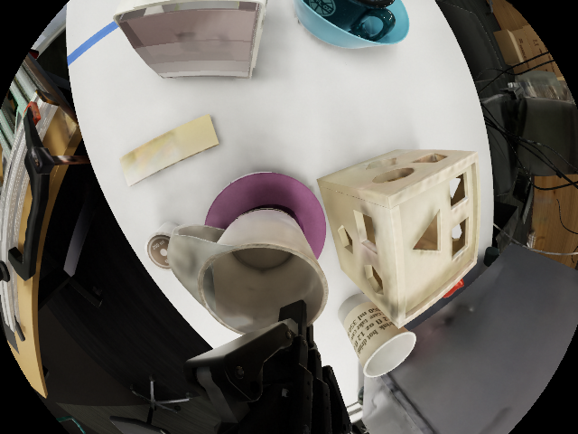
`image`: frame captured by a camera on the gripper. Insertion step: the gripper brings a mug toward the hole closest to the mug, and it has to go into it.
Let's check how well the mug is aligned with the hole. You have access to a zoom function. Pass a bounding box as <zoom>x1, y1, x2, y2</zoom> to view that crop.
<zoom>170, 190, 320, 340</zoom>
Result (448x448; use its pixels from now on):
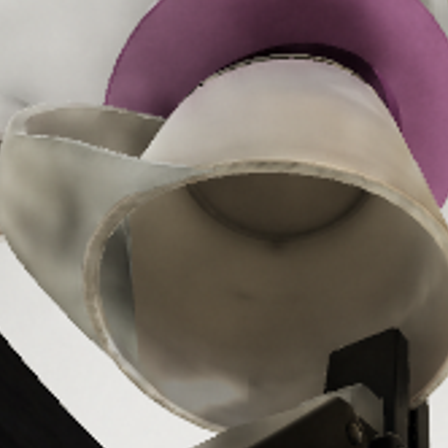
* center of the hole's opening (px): [291, 140]
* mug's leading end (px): [278, 151]
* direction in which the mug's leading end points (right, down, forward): [-0.12, -0.24, 0.96]
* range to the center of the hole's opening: 24.3 cm
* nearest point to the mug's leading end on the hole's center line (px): [295, 150]
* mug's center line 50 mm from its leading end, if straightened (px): [299, 209]
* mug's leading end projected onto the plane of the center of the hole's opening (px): [275, 141]
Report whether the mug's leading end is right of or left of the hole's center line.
left
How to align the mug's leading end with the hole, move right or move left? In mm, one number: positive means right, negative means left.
5.9
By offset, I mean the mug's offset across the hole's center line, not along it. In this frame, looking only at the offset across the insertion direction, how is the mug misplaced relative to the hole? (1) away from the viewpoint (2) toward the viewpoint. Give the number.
2
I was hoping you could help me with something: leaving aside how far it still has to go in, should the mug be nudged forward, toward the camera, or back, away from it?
back
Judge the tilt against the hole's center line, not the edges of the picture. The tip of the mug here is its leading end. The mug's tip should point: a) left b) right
a
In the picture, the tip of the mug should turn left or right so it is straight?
left
